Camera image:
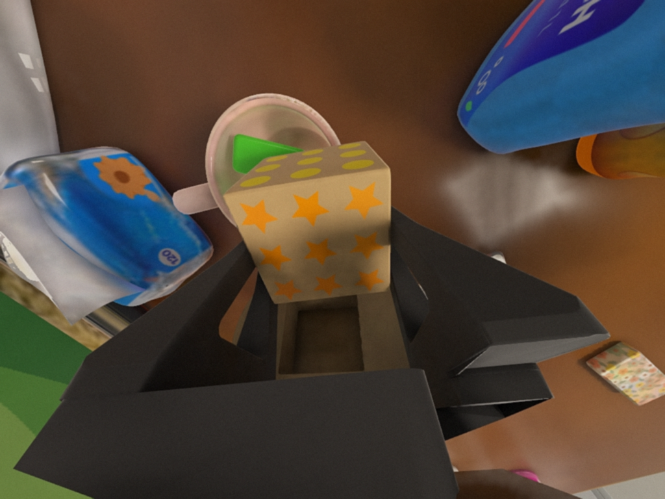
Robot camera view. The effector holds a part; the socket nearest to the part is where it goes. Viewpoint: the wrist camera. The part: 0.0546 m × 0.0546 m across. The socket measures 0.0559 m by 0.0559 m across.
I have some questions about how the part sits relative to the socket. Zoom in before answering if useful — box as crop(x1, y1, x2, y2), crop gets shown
crop(150, 100, 510, 460)
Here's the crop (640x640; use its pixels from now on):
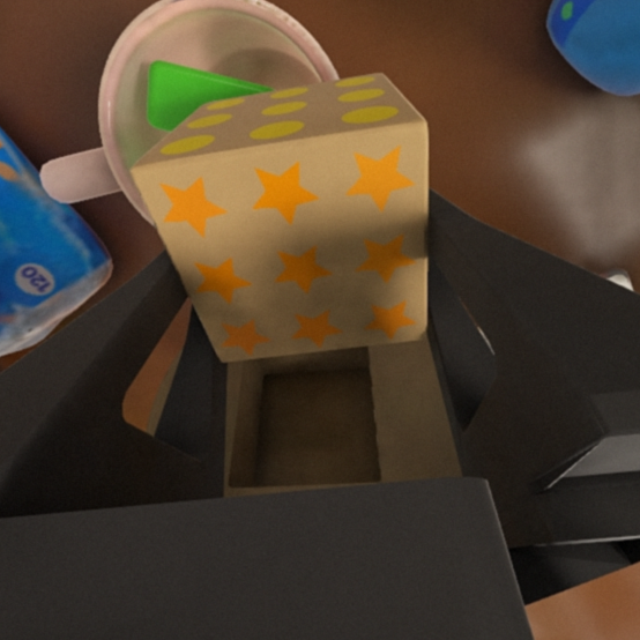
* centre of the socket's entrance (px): [304, 405]
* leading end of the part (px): [321, 287]
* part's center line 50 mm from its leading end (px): [288, 127]
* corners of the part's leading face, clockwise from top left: [251, 252], [392, 232], [427, 341], [220, 365]
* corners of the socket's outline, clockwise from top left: [245, 346], [367, 338], [381, 482], [227, 488]
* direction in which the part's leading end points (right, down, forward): [0.15, 0.80, 0.57]
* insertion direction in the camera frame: [0.12, 0.61, 0.78]
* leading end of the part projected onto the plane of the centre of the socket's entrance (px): [337, 359]
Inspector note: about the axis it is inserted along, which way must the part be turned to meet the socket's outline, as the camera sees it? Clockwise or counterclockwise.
clockwise
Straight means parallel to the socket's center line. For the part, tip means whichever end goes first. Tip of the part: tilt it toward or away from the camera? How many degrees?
Away, 16°
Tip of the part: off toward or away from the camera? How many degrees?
Toward, 16°
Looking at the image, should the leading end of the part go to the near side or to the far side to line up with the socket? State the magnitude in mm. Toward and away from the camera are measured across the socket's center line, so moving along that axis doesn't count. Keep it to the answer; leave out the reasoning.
near side, 13.7 mm
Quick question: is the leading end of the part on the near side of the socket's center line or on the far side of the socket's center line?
far side
